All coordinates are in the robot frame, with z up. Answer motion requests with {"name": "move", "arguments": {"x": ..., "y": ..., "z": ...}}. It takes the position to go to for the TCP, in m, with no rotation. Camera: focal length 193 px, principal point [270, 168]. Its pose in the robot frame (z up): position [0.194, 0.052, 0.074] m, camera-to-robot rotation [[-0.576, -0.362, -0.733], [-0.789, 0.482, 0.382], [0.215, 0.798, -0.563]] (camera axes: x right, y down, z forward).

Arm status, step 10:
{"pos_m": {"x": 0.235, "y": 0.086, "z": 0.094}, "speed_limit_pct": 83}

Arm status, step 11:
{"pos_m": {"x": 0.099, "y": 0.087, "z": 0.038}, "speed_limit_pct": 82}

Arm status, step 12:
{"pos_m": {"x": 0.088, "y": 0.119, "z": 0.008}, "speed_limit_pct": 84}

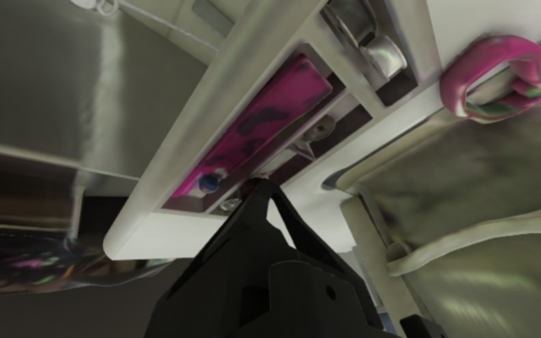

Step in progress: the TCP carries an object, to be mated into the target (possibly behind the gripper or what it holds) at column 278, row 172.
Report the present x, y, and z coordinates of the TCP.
{"x": 0.088, "y": 0.119, "z": 0.008}
